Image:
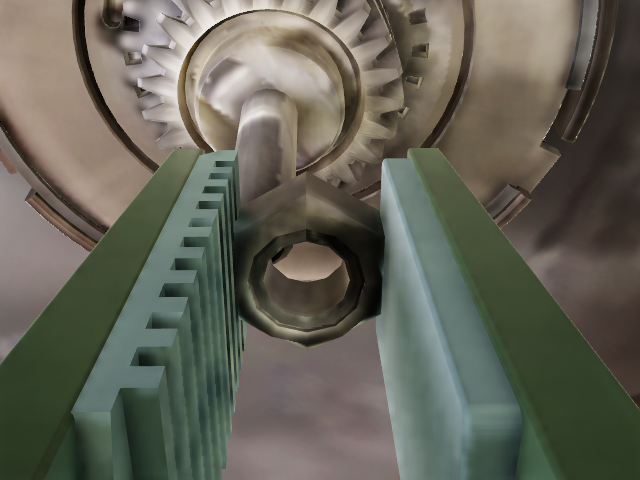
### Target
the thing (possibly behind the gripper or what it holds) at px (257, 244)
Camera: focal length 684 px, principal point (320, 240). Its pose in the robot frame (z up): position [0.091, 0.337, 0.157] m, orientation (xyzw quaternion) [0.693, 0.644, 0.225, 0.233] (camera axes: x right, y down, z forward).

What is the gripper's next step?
Tilt the gripped nut's rear end 12° away from the camera, pivoting on its leading end. Move the gripped nut 6.1 mm left and 2.2 mm away from the camera. Then guide it straight on.
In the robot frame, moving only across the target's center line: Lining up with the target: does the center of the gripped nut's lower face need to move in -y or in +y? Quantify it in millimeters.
-y, 6.3 mm
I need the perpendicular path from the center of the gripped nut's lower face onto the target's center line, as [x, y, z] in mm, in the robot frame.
[1.4, -6.3, 0.0]
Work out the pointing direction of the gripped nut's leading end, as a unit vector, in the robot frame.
[0.21, -0.01, -0.98]
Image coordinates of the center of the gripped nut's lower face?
(306, 247)
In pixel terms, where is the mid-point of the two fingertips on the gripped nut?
(306, 247)
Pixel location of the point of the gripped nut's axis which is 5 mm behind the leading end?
(306, 267)
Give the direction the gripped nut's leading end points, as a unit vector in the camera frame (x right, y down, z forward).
[-0.01, -0.44, 0.90]
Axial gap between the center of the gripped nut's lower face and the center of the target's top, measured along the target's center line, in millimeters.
3.0 mm
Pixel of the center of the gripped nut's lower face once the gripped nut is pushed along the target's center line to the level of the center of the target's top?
(307, 232)
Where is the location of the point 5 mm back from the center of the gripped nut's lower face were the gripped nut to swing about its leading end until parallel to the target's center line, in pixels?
(306, 275)
